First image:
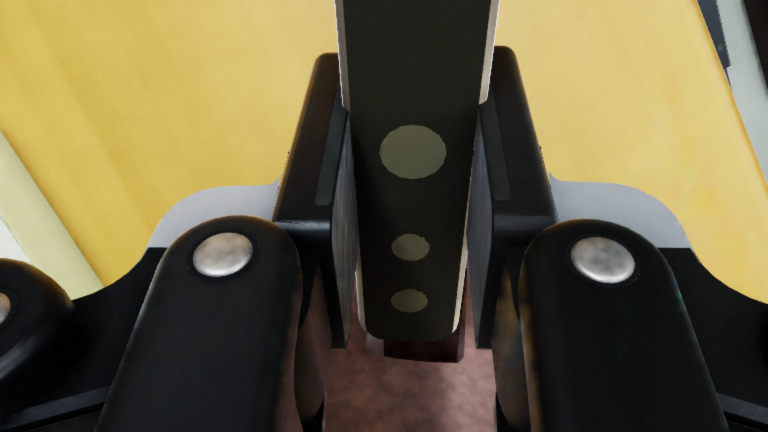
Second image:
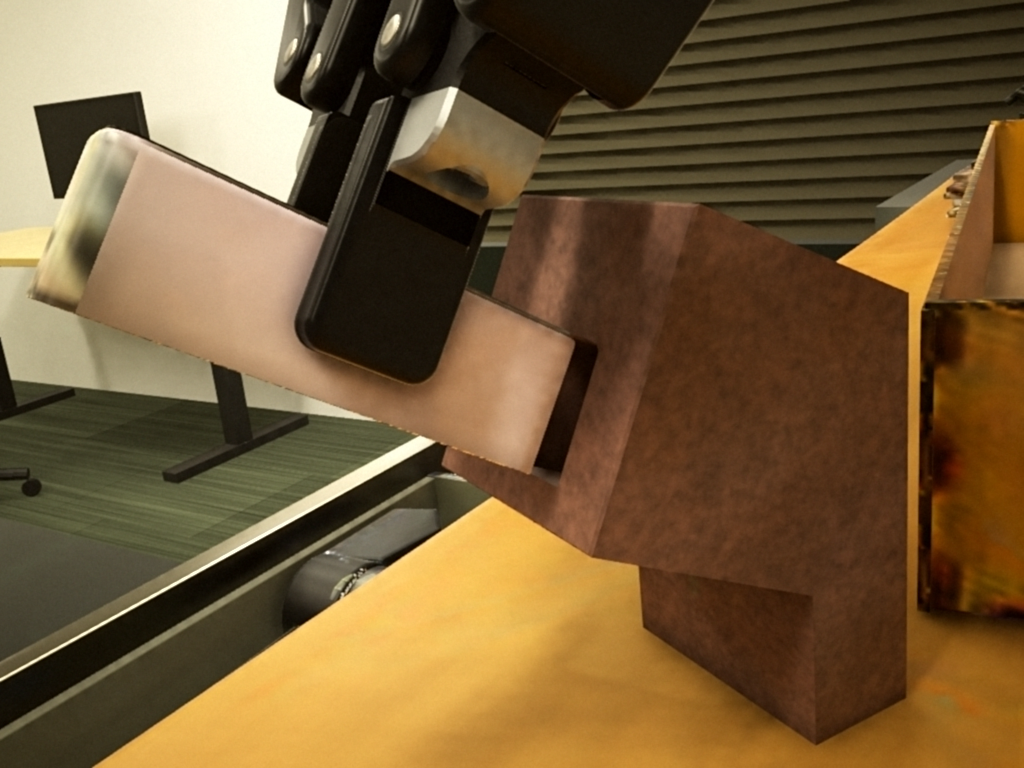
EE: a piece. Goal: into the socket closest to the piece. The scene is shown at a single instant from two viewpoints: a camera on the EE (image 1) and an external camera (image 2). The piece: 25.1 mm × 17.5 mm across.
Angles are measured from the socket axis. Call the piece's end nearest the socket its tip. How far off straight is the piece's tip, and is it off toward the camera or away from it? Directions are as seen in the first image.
6°, away from the camera
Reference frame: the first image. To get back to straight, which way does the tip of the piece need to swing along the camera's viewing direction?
Toward the camera
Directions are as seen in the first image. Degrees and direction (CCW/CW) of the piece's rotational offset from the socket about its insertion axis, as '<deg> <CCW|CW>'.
5 CCW
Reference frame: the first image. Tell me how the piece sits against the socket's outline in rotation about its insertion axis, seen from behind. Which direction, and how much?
Counterclockwise, 5 degrees
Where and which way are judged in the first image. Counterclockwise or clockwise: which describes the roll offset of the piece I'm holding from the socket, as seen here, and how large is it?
Counterclockwise, 5°.
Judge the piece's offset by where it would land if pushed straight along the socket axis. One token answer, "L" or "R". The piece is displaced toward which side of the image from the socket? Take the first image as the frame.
L
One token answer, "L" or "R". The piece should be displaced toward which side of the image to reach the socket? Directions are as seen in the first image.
R
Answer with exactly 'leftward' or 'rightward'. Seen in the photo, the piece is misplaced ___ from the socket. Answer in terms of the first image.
leftward
